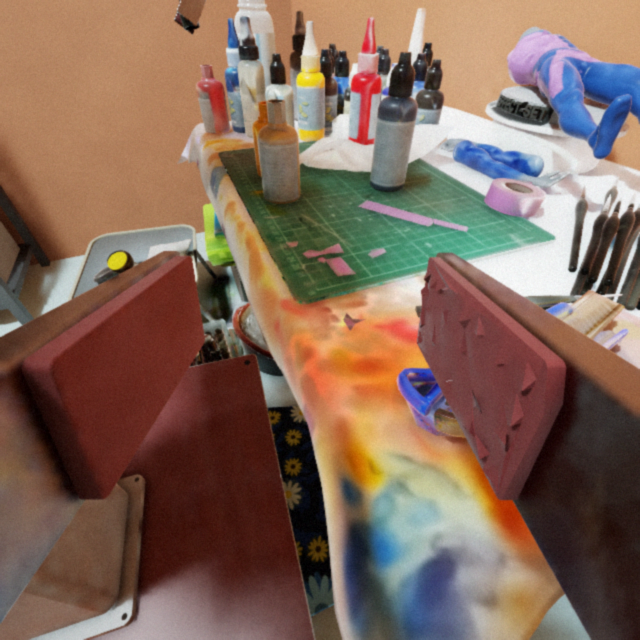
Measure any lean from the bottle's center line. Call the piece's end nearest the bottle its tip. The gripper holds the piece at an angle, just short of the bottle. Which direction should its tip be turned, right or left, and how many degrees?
Left, 8 degrees
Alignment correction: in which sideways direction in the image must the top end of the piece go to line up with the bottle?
Right
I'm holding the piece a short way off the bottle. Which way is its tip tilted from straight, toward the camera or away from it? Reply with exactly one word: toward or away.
toward
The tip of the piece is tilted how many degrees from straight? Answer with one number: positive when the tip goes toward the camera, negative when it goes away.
+17°
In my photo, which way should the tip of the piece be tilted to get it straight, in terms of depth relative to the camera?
Away from the camera
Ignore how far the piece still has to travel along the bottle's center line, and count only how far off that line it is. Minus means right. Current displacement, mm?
8.0 mm
